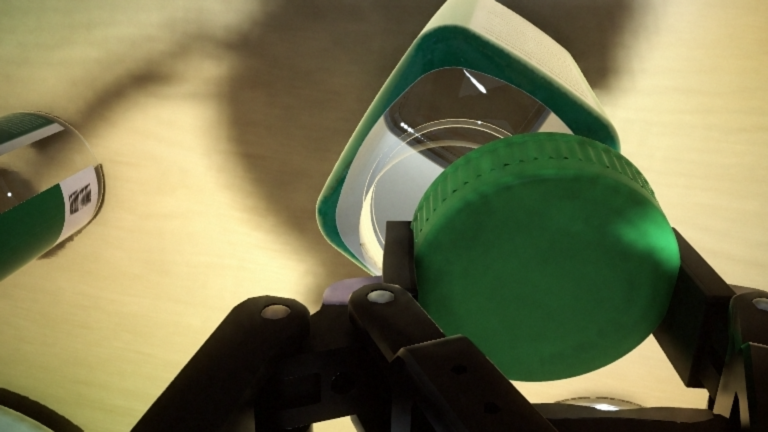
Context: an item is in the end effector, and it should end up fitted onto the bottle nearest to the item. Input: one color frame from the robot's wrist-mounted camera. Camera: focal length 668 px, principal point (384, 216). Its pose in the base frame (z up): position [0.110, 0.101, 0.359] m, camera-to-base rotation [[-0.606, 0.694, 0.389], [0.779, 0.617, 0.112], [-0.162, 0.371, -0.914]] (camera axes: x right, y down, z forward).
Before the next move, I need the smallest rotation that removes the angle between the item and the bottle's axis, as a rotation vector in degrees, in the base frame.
[12, -4, 0]

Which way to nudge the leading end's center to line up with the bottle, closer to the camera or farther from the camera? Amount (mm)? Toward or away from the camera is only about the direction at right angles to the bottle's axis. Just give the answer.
Farther, 6.7 mm

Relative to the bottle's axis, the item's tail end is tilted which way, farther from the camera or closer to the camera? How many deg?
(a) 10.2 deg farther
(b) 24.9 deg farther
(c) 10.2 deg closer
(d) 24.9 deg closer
a

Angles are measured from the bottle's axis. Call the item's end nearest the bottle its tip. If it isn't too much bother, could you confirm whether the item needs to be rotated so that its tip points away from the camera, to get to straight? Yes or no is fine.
Yes

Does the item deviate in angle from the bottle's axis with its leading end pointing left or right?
Left

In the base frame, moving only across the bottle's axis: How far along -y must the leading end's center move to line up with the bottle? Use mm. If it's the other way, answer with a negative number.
+11.6

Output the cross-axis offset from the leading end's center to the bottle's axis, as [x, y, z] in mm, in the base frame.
[17.9, -11.6, 0.0]

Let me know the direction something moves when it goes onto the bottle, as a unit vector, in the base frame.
[0.00, 0.00, -1.00]
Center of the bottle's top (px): (455, 213)
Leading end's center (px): (532, 244)
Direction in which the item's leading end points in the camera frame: [0.04, -0.53, 0.85]
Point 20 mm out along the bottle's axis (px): (450, 241)

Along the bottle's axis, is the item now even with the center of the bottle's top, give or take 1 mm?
No
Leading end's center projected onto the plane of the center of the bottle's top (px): (527, 195)
